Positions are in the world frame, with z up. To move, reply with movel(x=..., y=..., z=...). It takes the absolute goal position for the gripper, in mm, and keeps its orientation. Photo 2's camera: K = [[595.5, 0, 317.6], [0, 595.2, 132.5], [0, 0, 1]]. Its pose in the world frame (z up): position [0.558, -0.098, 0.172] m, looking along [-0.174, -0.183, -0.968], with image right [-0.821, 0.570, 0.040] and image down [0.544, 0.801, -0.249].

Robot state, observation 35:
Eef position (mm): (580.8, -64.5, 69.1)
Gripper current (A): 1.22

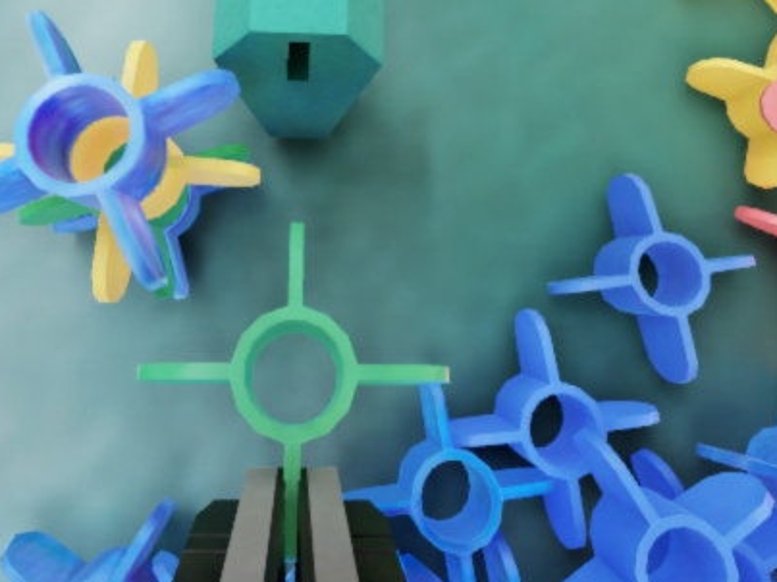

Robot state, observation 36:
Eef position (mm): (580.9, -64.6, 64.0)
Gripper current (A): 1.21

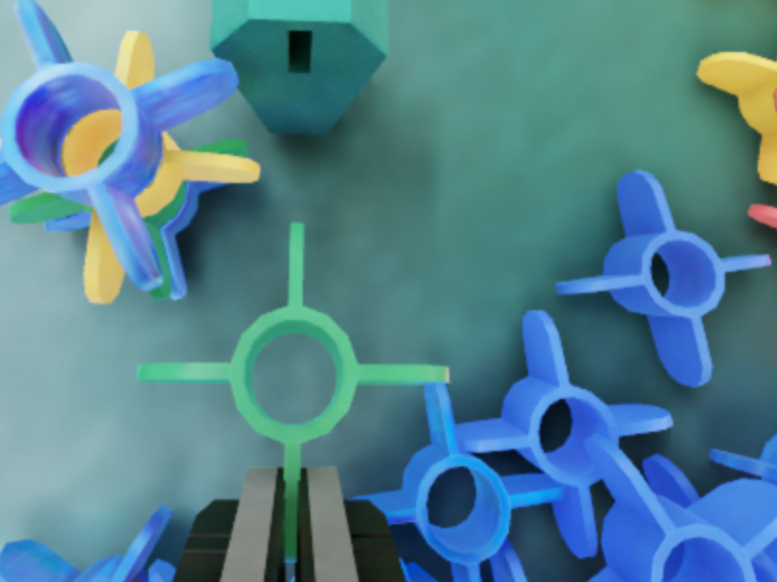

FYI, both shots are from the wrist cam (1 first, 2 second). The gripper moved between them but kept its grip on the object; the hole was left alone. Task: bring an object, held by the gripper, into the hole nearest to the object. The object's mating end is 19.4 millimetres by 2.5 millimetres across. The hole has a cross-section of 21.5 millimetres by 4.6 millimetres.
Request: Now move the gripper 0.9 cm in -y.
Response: movel(x=580.9, y=-73.6, z=64.0)
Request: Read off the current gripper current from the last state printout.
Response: 1.21 A
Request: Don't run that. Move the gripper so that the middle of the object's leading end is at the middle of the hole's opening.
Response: movel(x=562.6, y=-90.9, z=78.1)
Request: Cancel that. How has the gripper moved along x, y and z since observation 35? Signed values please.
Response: (0.1, -0.1, -5.1)
